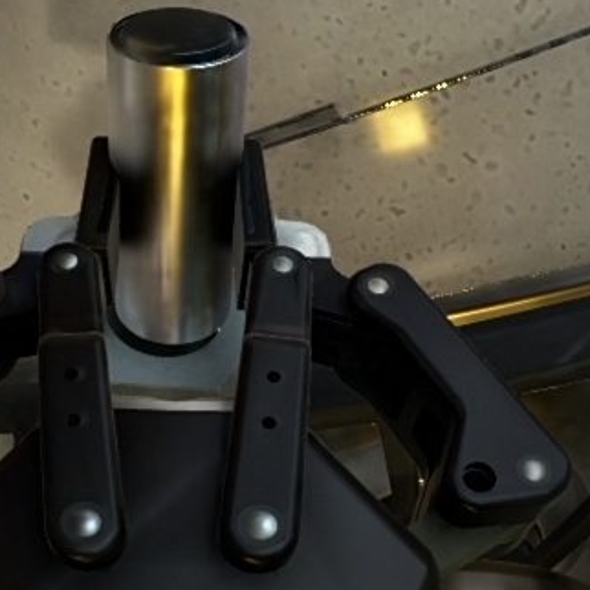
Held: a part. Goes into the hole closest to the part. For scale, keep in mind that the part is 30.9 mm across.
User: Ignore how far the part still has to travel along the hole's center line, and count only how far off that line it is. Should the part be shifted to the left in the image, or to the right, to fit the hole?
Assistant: It should be shifted to the left.
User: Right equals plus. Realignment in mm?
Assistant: -2.1 mm
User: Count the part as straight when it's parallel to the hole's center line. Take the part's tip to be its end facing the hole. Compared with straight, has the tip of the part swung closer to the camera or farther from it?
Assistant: closer
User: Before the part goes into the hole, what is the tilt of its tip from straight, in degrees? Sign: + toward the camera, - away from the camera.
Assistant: +5.3°
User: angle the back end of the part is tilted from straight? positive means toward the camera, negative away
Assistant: -5.3°
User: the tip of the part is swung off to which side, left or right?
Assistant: right
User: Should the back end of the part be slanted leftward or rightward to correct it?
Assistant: It should be slanted rightward.
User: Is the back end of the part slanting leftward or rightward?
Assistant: It slants leftward.
